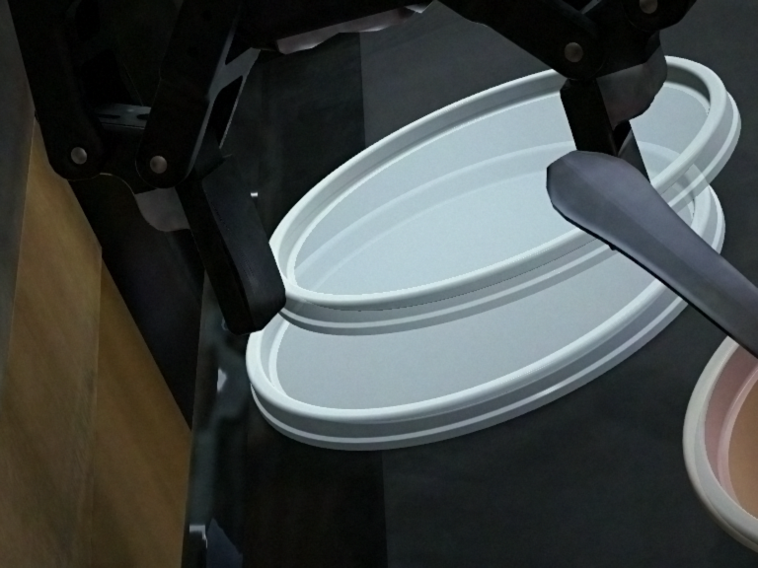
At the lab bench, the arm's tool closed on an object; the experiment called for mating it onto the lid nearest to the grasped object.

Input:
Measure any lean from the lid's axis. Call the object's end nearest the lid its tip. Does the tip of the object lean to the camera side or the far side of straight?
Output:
It leans to the camera side, by 4°.

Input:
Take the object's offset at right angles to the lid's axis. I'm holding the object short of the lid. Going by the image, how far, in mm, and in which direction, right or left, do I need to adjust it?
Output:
13.0 mm, left

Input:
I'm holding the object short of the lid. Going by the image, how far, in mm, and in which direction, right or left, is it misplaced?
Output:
13.0 mm, right

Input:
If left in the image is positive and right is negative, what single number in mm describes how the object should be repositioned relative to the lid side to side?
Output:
+13.0 mm

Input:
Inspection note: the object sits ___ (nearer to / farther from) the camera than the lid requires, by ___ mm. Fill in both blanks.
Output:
Farther from, 11.0 mm
